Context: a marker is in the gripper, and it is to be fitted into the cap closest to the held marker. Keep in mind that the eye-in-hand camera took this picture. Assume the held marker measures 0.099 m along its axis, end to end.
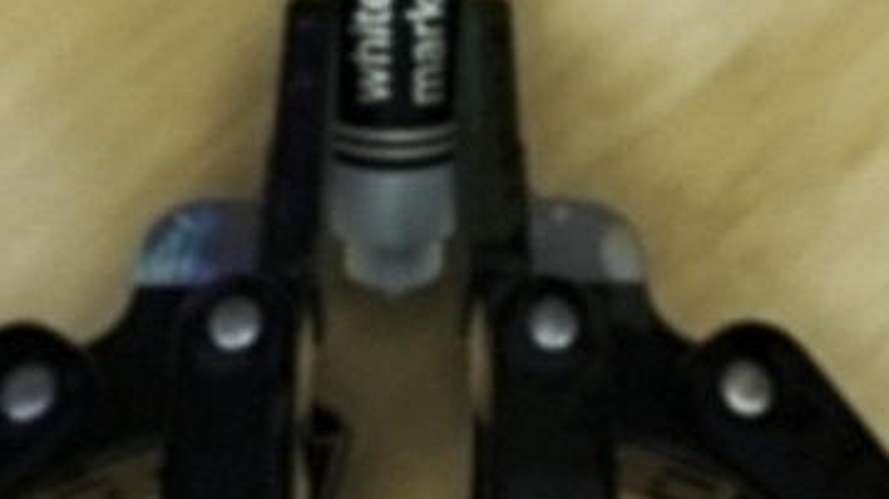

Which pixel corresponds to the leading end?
(393, 296)

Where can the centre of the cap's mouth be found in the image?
(295, 416)

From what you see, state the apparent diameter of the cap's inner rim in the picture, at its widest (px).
99 px

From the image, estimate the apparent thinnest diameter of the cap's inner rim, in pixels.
37 px

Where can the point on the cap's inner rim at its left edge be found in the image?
(246, 403)

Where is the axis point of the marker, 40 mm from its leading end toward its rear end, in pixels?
(396, 11)

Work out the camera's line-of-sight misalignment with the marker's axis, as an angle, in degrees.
64°

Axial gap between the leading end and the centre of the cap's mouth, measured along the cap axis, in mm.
18 mm

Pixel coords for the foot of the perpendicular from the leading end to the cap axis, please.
(331, 282)

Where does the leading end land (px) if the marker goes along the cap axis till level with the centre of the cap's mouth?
(358, 429)

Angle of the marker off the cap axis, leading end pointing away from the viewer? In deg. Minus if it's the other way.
13

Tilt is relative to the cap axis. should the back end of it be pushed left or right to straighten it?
right
